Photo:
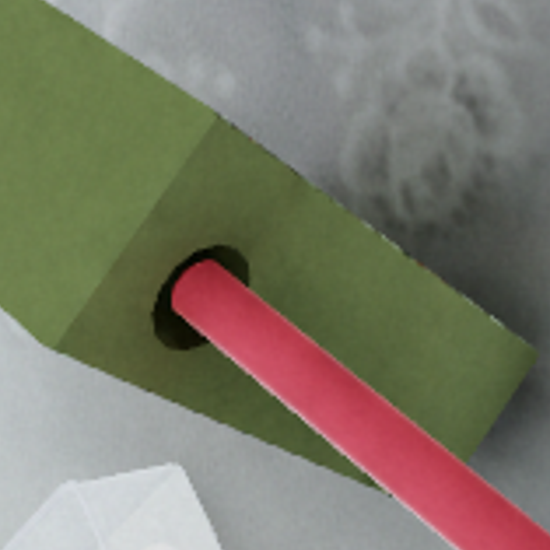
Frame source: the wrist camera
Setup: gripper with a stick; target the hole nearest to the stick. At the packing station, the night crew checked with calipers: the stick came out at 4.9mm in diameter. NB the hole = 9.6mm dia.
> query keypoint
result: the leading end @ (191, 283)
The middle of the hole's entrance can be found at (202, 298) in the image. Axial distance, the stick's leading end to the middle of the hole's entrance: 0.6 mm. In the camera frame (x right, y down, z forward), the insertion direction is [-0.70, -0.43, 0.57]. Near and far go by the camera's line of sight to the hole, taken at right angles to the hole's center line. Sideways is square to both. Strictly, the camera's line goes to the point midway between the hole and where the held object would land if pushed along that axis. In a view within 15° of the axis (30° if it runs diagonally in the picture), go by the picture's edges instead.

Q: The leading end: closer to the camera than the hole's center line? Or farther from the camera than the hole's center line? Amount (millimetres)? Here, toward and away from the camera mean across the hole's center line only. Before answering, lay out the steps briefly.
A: Leading end at (191, 283), hole at (202, 298)
Gap along the axis ≈ 0.6 mm
Pushed straight in, it lands at (187, 279)
Its miss has a component of 23.7 px closer to the camera
Scale that way ≈ 8.31 px/mm
Offset = 23.7 / 8.31 = 2.9 mm
So: 2.9 mm closer

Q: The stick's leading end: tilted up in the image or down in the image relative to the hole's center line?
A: Up

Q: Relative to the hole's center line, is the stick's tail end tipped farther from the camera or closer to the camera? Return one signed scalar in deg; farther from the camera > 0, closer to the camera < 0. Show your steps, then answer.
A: If it were straight, the stick would be seen about 49° from end-on
It's seen about 59° from end-on
Its tail end leans 59 - 49 = 10° farther from the camera, so its leading end points closer to the camera
So: 10

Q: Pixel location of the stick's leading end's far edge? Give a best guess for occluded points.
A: (204, 293)

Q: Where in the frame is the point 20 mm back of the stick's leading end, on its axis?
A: (376, 436)

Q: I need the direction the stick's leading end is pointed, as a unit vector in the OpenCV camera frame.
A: [-0.74, -0.52, 0.43]

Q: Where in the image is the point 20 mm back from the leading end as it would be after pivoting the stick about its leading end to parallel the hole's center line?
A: (364, 416)

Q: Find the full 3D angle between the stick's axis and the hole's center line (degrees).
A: 10
